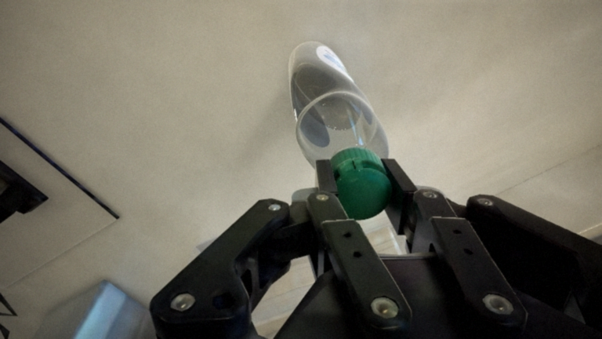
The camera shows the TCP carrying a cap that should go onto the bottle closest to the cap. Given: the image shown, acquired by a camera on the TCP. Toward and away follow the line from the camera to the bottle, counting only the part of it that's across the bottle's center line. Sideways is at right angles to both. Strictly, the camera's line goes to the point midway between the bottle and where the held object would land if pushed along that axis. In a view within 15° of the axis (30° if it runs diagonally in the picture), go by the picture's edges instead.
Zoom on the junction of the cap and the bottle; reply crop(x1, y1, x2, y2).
crop(290, 80, 430, 220)
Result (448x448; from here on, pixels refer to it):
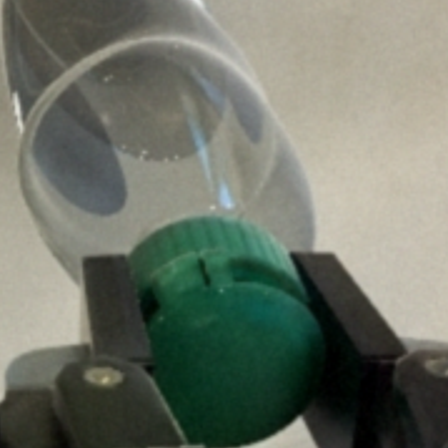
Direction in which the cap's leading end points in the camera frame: [-0.04, -0.51, 0.86]
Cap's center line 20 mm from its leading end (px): (227, 371)
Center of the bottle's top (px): (192, 269)
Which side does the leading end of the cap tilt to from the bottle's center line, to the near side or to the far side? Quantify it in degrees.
Near side, 1°
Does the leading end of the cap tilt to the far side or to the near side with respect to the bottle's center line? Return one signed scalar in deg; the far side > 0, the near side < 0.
-1
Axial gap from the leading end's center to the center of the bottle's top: 18.2 mm
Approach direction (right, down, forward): [-0.03, -0.50, 0.87]
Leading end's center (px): (203, 297)
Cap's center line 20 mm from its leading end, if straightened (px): (227, 369)
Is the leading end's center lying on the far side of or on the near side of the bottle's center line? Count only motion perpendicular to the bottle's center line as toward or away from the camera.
Near side
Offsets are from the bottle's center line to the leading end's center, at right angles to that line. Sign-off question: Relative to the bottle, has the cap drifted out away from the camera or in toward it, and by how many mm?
In toward the camera, 5.1 mm
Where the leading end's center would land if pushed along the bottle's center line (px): (185, 244)
